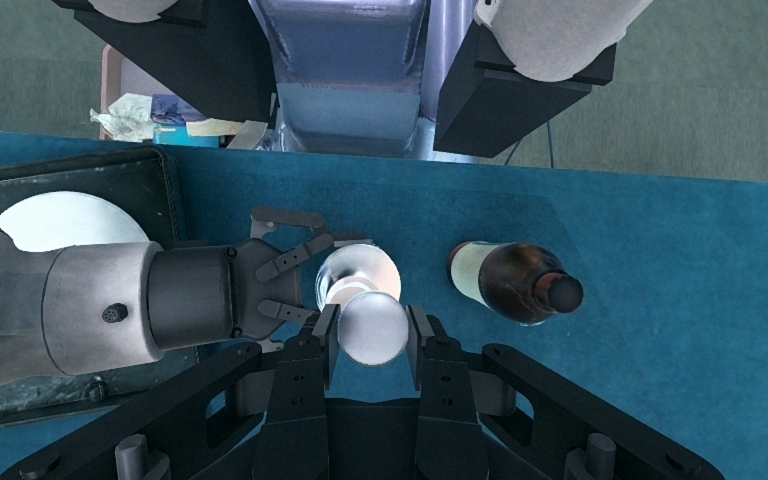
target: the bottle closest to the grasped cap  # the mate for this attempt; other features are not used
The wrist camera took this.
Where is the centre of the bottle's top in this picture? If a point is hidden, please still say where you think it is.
(352, 311)

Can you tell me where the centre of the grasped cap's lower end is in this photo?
(373, 321)

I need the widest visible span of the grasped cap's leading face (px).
65

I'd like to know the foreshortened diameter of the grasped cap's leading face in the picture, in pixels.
63

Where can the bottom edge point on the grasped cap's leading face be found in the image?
(373, 353)

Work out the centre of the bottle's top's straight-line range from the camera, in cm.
16.7 cm

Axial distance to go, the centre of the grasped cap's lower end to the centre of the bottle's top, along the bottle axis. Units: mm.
Can't tell exactly from nearly end-on: probably 0 to 18 mm. A look from the side would settle it.

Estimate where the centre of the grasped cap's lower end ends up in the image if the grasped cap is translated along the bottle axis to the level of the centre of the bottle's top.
(373, 319)

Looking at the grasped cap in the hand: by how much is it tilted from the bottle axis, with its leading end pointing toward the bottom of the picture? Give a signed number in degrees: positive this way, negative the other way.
-1

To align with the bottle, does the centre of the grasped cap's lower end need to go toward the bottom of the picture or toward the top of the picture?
Up

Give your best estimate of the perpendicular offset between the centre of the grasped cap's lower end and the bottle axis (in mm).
11.4
